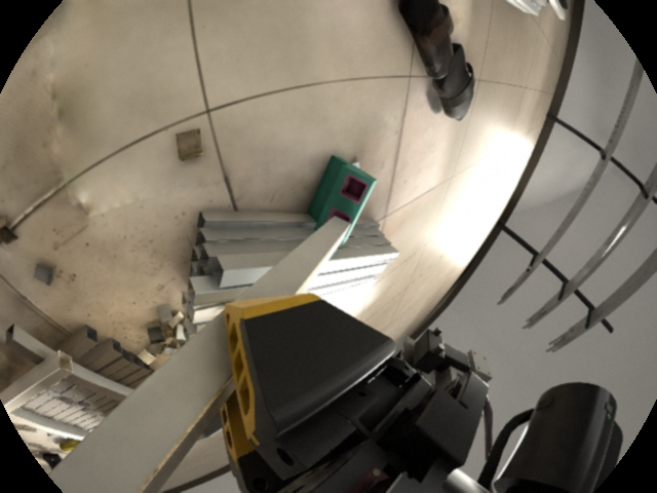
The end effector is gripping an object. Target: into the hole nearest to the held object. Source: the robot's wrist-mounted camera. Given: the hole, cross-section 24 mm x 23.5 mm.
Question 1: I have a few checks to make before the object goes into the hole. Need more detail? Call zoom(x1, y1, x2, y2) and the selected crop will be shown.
zoom(270, 170, 380, 280)
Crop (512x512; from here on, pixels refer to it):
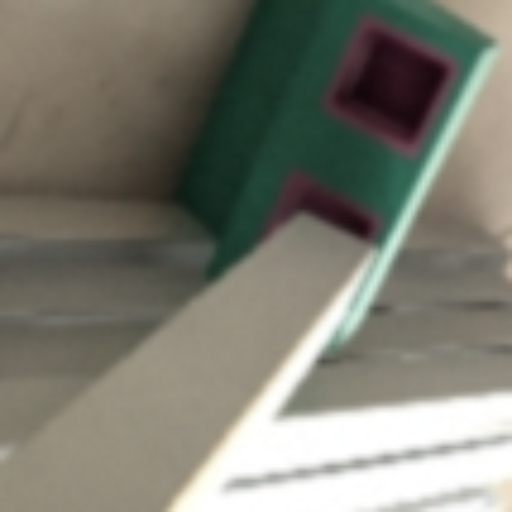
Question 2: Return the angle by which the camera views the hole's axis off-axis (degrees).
24 deg
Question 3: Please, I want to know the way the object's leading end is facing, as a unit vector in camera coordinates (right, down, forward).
[0.25, -0.31, 0.92]
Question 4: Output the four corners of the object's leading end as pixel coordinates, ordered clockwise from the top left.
[300, 209], [377, 247], [343, 320], [268, 282]
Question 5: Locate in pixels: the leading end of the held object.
[322, 265]
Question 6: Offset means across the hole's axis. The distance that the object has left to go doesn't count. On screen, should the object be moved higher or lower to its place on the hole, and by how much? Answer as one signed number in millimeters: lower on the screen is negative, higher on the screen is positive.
+4.3 mm
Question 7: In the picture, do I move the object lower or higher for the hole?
Move it higher in the picture.
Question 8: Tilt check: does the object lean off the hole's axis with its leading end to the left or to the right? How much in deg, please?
left, 7 deg
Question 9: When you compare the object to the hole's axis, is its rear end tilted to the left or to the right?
right
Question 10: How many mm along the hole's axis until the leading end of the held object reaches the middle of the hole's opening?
Unclear from this far: probably 0 to 19 mm. A closer look would settle it.
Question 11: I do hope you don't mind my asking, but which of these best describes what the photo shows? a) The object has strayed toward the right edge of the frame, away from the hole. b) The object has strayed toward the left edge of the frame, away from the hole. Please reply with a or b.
a
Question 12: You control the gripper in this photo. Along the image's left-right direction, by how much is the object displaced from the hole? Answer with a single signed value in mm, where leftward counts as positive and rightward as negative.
-5.2 mm
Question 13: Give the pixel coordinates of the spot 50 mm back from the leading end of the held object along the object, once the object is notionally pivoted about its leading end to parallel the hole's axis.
[250, 321]
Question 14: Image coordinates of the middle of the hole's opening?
[317, 238]
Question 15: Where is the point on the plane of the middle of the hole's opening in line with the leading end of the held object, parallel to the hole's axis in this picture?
[335, 255]
